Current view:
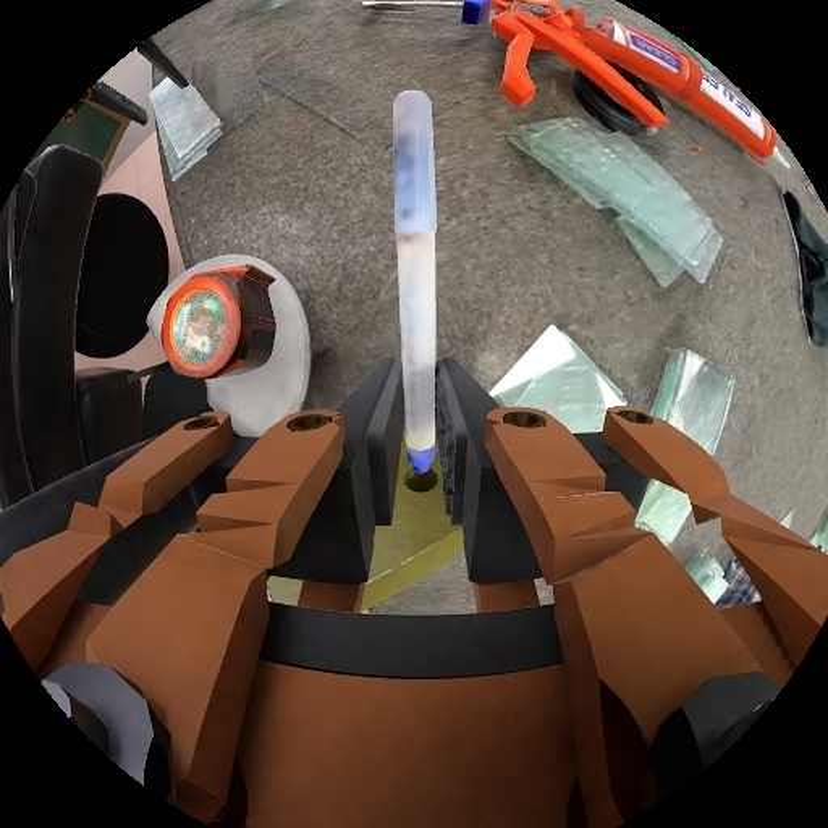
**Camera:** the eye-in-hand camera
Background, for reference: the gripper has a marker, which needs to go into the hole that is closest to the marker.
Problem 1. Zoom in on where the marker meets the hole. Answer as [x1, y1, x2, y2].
[320, 380, 490, 550]
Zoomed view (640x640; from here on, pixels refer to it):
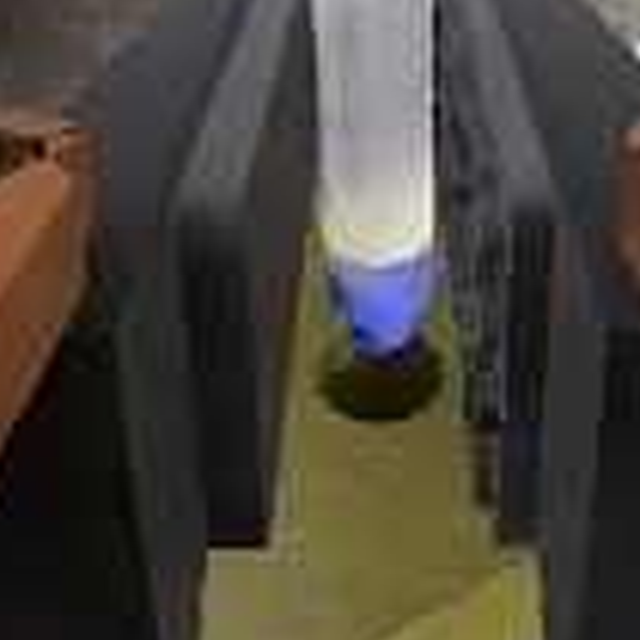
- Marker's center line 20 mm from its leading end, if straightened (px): [379, 195]
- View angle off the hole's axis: 38.2°
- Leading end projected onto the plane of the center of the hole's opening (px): [379, 373]
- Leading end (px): [379, 330]
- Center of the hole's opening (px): [379, 372]
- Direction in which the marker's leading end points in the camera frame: [0.03, 0.85, 0.53]
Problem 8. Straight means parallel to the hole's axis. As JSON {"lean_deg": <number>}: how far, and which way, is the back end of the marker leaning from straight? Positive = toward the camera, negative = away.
{"lean_deg": -8.3}
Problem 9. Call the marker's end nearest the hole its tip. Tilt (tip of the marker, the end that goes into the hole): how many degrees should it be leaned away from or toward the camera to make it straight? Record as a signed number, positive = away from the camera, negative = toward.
8.3°
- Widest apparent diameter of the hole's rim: 127 px
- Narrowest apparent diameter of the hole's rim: 99 px
